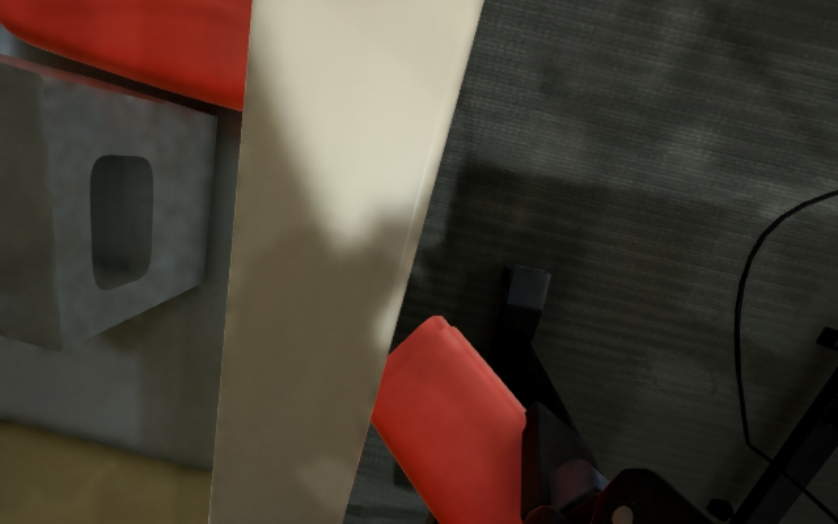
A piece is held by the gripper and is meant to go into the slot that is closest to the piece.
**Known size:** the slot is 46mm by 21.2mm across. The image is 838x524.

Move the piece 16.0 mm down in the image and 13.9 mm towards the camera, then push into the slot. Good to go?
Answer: No. That move goes the wrong way. Tilt the piece's back end 34° up in the image and 20° away from the camera, pivoting on its leading end. Roll it 14° counterclockwise, as seen from its back end. Shift the piece 16.0 mm up in the image and 13.9 mm towards the camera. Then slide it straight in.

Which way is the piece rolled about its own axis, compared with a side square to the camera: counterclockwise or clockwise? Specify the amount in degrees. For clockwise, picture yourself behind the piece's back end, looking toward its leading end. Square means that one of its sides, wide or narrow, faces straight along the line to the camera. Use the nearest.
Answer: Counterclockwise, 23°

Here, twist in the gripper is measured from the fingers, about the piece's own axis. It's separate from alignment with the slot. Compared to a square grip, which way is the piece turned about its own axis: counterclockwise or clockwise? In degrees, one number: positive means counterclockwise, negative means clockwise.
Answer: -12

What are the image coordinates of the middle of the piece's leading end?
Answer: [399, 352]

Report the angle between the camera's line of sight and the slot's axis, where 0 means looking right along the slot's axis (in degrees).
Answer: 48°

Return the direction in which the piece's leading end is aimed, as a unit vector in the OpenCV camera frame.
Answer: [-0.62, -0.69, 0.37]

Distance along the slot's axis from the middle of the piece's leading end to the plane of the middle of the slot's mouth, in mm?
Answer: 102.4 mm

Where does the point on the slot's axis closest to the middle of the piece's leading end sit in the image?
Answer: [413, 309]

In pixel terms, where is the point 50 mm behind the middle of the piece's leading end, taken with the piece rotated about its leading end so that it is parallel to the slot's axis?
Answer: [523, 388]

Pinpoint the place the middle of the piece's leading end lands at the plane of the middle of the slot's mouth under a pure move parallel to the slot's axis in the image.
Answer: [135, 275]
